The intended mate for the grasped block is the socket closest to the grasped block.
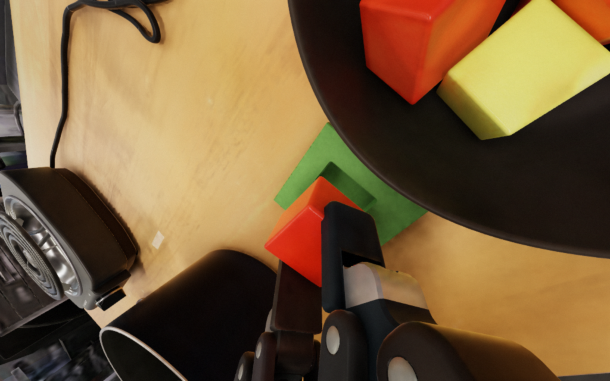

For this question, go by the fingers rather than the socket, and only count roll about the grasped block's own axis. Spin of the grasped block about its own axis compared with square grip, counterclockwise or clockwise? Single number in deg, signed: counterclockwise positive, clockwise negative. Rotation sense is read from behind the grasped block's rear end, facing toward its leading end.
-5
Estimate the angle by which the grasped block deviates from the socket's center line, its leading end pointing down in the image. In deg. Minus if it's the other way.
-11
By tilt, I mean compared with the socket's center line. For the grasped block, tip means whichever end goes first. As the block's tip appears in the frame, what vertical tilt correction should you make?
Tip tilted down
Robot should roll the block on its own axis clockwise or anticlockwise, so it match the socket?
anticlockwise
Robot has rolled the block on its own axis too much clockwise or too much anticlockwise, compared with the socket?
clockwise
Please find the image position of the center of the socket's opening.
[334, 200]
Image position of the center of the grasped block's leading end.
[324, 216]
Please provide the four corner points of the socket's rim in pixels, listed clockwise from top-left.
[330, 160], [378, 200], [338, 236], [298, 201]
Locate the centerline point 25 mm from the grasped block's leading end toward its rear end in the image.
[315, 252]
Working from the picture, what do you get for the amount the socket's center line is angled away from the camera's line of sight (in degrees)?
27 deg
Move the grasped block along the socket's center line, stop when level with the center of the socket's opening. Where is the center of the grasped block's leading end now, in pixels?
[335, 200]
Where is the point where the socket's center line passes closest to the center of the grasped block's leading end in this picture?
[324, 216]
